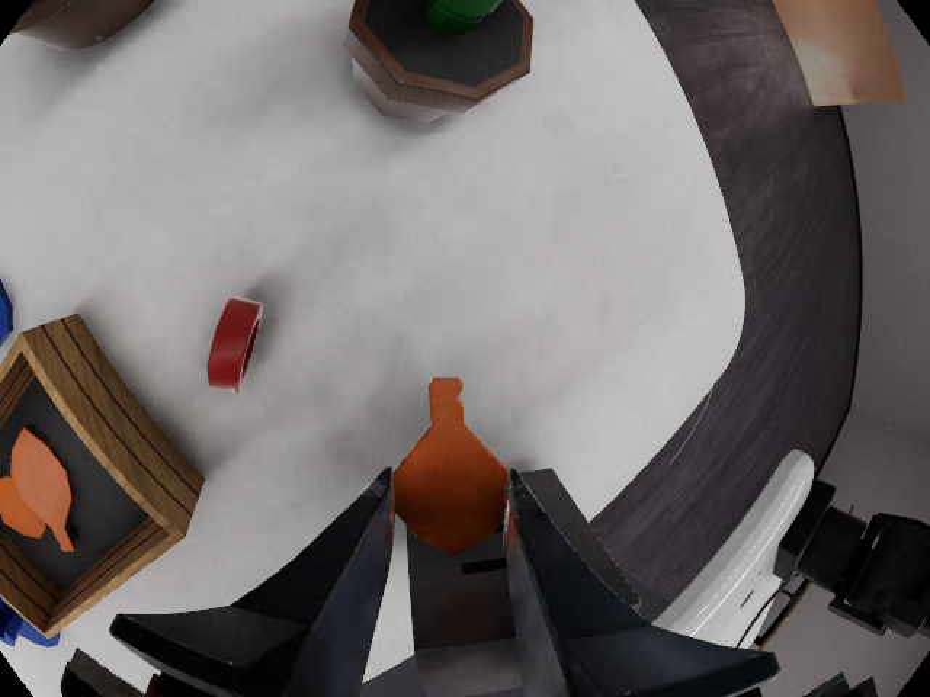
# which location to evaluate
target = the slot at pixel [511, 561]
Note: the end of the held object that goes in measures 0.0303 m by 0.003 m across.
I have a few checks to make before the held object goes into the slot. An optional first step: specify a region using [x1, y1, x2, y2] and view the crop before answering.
[190, 307, 580, 697]
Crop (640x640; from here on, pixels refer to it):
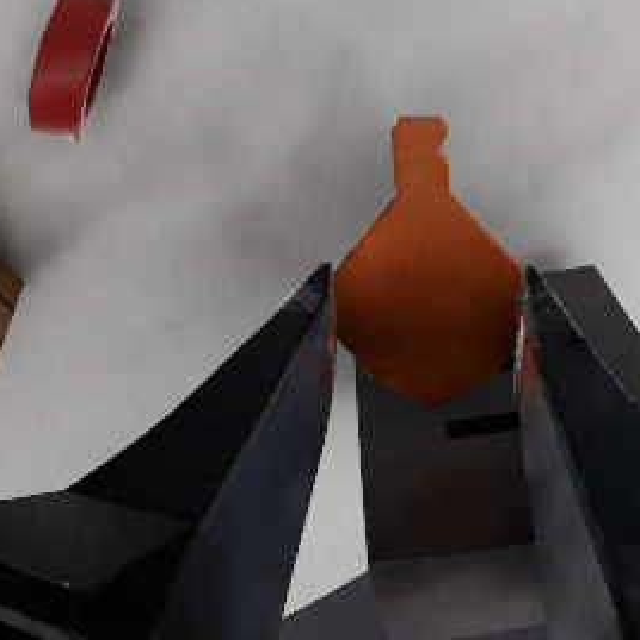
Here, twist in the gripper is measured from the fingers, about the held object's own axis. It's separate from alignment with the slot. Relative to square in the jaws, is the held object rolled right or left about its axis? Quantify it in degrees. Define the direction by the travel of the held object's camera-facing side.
2° right
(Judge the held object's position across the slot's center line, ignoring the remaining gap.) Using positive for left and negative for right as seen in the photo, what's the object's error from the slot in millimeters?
+17.6 mm
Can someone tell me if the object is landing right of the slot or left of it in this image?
It's landing left of it.
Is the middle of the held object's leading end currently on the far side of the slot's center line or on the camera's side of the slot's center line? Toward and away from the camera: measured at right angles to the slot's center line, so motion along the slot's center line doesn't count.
camera's side
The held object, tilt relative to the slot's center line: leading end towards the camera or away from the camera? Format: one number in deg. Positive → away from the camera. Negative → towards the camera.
1
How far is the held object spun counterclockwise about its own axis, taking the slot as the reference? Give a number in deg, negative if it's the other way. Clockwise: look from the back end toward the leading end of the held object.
-8
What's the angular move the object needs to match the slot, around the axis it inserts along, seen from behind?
8 degrees counterclockwise
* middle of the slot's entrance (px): x=527, y=418
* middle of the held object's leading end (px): x=434, y=405
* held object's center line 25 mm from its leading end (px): x=428, y=302
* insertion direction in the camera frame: [0.03, 0.96, 0.26]
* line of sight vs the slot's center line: 43°
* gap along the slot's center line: 6.6 mm
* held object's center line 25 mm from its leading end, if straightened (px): x=426, y=301
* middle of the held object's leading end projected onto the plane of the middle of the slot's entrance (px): x=435, y=428
